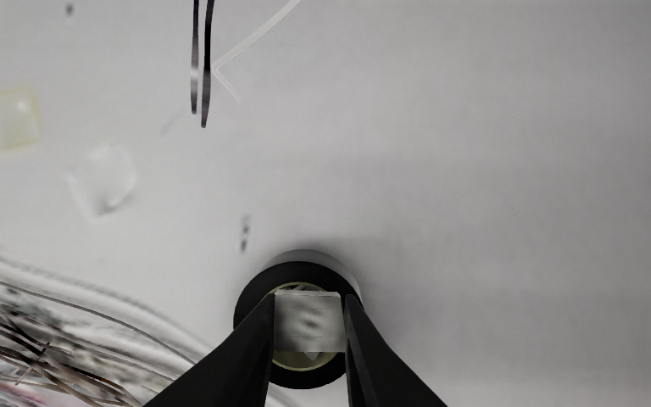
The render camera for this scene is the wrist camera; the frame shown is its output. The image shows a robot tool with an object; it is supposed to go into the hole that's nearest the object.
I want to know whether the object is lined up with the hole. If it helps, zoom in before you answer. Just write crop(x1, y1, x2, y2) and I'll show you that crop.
crop(210, 170, 430, 390)
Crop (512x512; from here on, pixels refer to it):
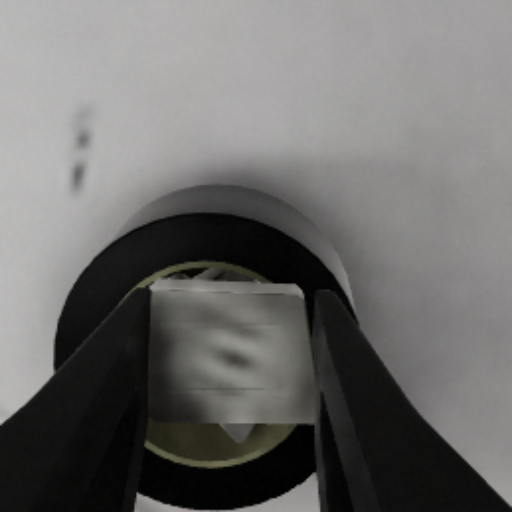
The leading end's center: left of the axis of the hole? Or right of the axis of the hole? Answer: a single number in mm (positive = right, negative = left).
3.9
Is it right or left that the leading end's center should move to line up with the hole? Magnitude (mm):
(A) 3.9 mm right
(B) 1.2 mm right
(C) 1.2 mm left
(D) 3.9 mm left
D
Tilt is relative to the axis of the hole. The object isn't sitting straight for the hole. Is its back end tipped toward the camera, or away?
Toward
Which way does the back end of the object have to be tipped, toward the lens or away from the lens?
Away from the lens
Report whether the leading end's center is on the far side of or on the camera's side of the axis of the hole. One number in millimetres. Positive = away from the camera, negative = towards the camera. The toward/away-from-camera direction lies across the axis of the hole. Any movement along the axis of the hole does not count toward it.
-8.6
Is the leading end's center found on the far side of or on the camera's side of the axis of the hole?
Camera's side
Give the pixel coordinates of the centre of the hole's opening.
(207, 366)
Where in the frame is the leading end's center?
(234, 340)
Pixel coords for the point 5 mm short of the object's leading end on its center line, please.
(233, 349)
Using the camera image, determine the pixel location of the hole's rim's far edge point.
(188, 460)
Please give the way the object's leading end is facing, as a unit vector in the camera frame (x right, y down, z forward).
[-0.01, 0.13, 0.99]
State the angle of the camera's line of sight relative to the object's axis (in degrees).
16°
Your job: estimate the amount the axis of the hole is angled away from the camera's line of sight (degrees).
31°
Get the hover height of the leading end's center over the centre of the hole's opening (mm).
5.1 mm
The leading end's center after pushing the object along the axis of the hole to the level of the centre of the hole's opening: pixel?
(237, 326)
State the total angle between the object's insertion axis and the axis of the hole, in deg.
12°
